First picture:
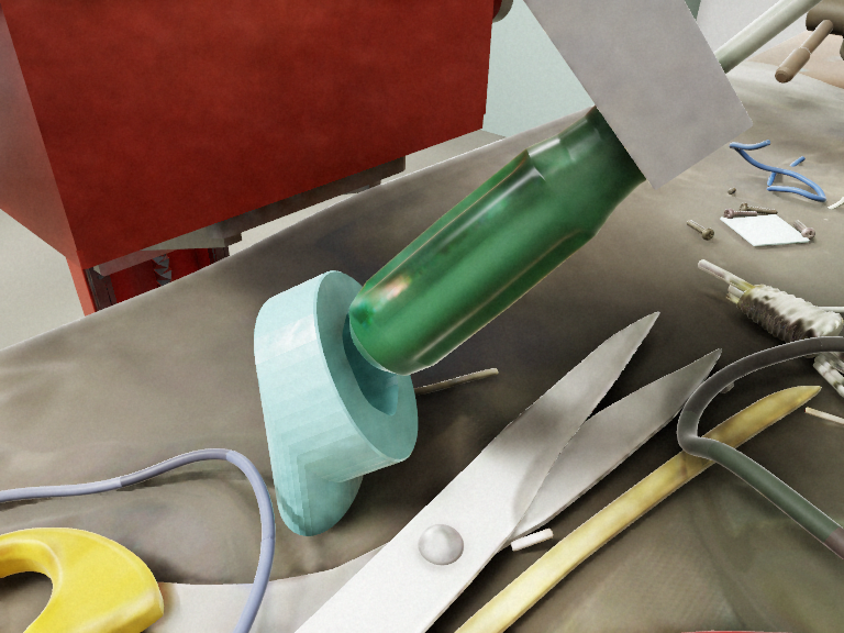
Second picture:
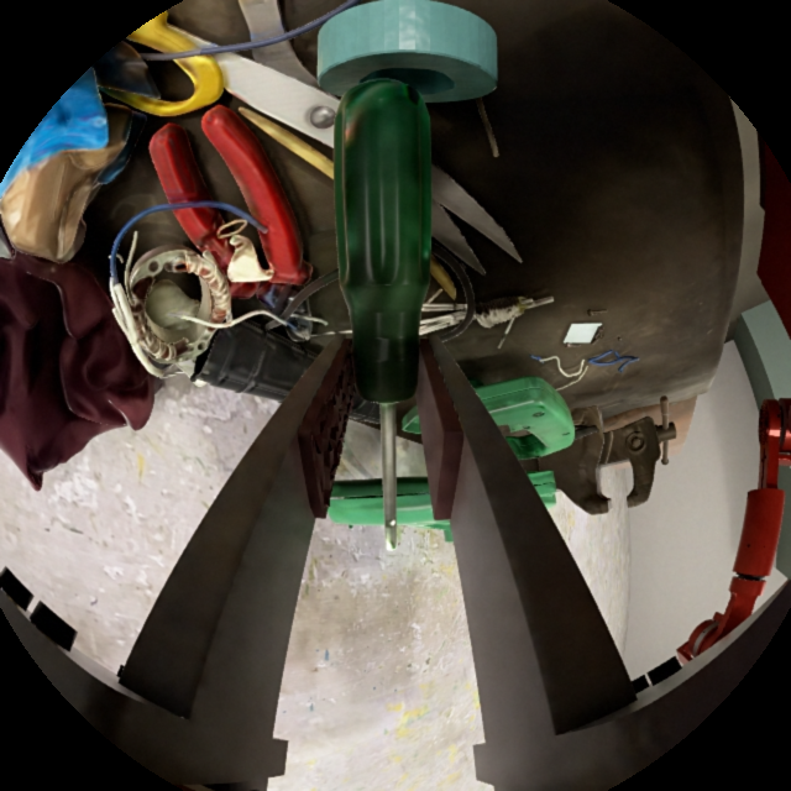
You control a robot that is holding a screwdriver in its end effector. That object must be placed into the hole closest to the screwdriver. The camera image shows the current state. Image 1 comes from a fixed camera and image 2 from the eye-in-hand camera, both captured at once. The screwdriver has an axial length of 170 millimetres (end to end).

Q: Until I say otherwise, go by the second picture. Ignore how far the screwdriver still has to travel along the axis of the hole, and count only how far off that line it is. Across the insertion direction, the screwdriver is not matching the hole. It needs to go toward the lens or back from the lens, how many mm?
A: Back from the lens, 9.6 mm.
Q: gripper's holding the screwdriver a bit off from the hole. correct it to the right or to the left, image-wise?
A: to the right
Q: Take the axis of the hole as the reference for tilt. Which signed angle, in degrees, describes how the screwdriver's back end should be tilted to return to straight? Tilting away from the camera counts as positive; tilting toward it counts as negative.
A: +16.6°
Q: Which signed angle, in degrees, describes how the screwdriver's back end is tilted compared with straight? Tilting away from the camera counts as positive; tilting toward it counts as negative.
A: -16.6°
